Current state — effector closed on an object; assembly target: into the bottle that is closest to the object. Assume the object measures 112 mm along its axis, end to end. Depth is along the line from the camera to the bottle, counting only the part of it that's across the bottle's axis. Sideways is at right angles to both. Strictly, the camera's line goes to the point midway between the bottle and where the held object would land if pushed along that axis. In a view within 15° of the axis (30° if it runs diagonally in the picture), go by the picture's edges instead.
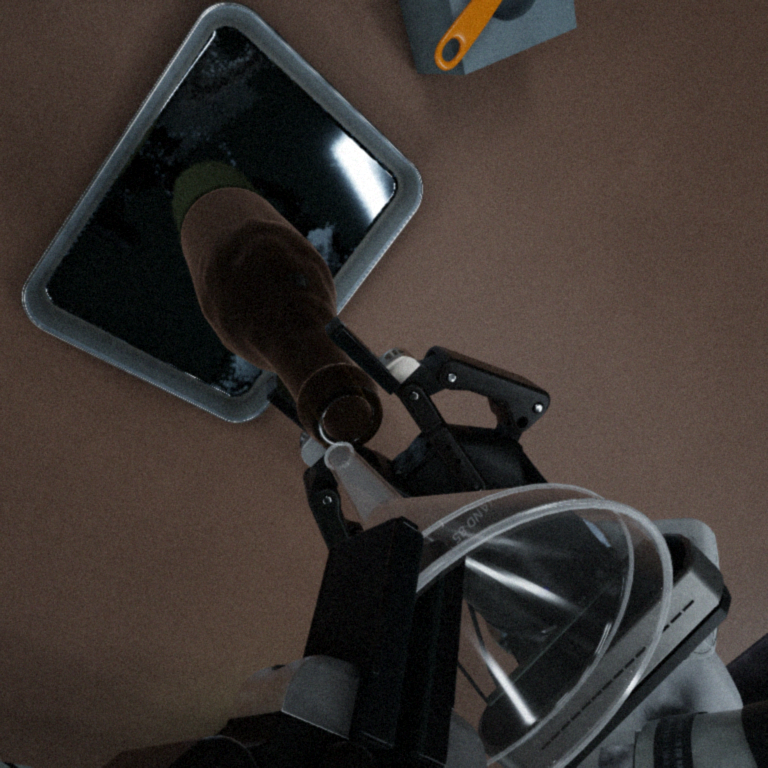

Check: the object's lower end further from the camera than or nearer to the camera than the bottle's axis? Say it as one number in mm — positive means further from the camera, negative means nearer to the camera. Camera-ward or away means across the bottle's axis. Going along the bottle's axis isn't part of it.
9.2

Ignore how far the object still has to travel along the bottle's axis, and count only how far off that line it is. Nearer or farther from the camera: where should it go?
nearer

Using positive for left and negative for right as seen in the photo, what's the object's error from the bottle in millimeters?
+10.1 mm

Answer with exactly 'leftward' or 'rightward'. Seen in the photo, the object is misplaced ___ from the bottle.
leftward

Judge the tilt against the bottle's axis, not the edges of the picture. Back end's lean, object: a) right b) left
a

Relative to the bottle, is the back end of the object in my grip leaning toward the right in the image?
Yes

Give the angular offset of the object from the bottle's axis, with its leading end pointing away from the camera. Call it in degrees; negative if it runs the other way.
1

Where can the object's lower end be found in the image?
(338, 455)

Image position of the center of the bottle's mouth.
(349, 419)

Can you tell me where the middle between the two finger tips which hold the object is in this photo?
(394, 553)

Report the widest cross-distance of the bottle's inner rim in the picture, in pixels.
53

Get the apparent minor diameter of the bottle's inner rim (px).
43

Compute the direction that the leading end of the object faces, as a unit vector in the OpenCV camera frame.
[-0.43, -0.38, 0.82]

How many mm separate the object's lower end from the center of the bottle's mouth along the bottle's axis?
3.6 mm

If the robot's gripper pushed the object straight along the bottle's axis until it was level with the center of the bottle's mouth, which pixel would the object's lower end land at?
(336, 450)

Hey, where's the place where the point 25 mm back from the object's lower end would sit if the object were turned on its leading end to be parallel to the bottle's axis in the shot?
(359, 493)
